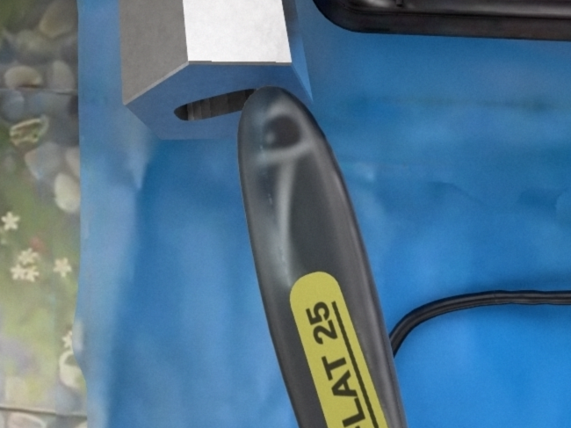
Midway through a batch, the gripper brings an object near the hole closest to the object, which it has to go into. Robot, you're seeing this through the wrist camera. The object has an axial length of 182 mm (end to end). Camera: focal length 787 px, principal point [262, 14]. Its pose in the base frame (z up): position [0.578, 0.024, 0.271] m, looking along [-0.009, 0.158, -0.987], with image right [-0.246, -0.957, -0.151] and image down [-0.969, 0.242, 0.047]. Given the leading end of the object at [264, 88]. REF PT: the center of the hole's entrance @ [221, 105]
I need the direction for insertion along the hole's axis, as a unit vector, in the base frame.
[0.85, 0.00, -0.53]
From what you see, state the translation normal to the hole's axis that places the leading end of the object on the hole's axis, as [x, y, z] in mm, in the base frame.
[-5.5, 12.3, -8.7]
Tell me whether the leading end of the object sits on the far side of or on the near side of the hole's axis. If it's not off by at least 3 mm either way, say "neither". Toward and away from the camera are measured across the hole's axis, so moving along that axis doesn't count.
Near side
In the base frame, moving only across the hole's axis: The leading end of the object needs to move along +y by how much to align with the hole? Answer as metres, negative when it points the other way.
0.0123
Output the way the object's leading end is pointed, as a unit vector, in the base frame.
[0.85, 0.10, -0.52]
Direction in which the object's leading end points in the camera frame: [-0.23, -0.82, 0.52]
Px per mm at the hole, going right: 4.5
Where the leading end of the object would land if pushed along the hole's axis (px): [262, 73]
